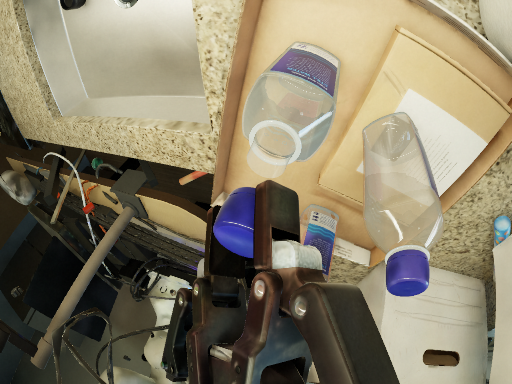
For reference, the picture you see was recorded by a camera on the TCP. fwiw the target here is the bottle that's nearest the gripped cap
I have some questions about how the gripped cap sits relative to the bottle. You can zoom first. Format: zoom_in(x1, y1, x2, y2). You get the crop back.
zoom_in(190, 120, 370, 300)
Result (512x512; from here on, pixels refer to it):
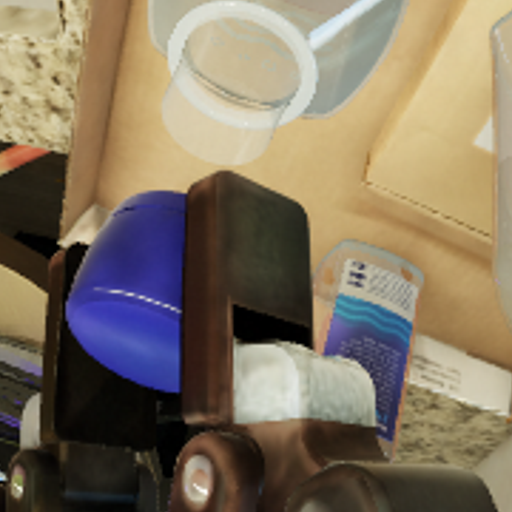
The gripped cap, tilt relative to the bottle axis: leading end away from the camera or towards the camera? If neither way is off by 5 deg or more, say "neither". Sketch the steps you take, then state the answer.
If it were straight, the gripped cap would be seen about 53° from end-on
It's seen about 54° from end-on
Its rear end leans 54 - 53 = 1° away from the camera, so its leading end points towards the camera
Answer: neither
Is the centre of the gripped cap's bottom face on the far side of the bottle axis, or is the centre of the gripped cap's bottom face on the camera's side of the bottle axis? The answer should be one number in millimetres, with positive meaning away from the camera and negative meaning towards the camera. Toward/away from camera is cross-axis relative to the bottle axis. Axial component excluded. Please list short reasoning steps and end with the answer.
Leading end at (188, 248), bottle at (216, 121)
Gap along the axis ≈ 26.0 mm
Pushed straight on, it lands at (229, 154)
Its miss has a component of 25.1 px away from the camera
Scale that way ≈ 3.64 px/mm
Offset = 25.1 / 3.64 = 6.9 mm
Answer: 6.9
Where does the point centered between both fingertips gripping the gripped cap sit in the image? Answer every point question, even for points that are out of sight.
(171, 224)
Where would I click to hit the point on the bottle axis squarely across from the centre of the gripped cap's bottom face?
(172, 214)
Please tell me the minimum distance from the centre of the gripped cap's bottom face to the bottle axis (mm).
8.5 mm
